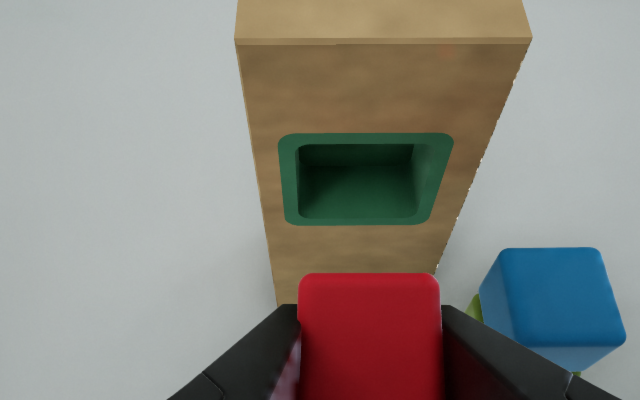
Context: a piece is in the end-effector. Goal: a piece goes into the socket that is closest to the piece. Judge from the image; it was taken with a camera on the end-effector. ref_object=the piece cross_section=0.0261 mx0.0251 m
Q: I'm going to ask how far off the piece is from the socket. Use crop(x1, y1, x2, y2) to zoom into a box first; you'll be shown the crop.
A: crop(180, 10, 570, 400)
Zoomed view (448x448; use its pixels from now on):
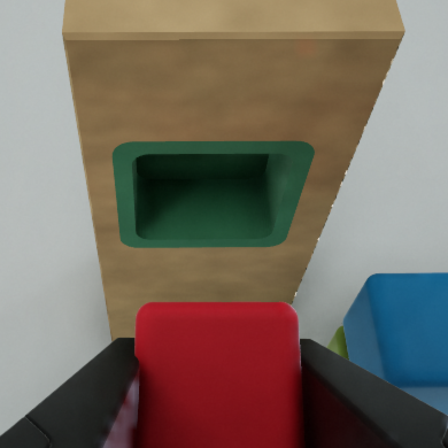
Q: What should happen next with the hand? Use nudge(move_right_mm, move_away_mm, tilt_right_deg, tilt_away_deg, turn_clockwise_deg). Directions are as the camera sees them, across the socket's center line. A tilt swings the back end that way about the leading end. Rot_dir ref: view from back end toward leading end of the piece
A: nudge(0.2, 3.4, 2, -17, 2)
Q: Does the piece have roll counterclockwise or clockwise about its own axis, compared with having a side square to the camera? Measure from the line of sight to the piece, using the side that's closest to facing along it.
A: Clockwise
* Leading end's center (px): (212, 310)
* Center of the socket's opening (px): (207, 200)
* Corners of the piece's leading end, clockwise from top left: (136, 299), (297, 299), (274, 318), (145, 318)
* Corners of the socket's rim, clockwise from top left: (131, 154), (295, 153), (270, 239), (136, 239)
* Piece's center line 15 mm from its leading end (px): (214, 401)
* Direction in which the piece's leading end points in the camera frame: [0.00, -0.96, 0.26]
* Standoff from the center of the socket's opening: 25 mm
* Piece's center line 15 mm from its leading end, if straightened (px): (217, 397)
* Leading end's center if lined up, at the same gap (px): (214, 318)
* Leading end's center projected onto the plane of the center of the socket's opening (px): (206, 191)
